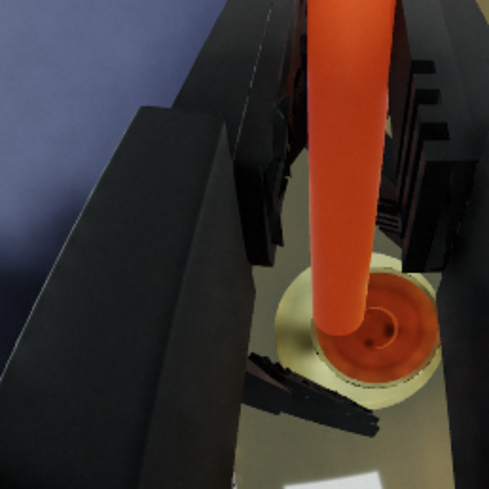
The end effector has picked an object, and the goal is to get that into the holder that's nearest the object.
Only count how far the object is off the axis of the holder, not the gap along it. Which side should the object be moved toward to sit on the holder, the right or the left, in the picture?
right

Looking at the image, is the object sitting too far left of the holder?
Yes

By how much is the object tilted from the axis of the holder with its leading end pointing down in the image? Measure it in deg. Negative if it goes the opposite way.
24

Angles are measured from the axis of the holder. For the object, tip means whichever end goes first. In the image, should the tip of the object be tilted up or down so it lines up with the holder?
up

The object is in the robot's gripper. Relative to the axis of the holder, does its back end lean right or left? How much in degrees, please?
0 deg

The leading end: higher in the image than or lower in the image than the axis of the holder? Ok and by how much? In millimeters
2.5 mm higher

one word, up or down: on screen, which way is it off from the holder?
up
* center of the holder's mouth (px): (377, 327)
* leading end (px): (338, 315)
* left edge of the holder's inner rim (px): (319, 327)
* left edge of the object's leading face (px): (312, 315)
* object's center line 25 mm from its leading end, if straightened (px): (341, 310)
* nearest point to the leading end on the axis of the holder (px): (386, 325)
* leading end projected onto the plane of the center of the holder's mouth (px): (336, 319)
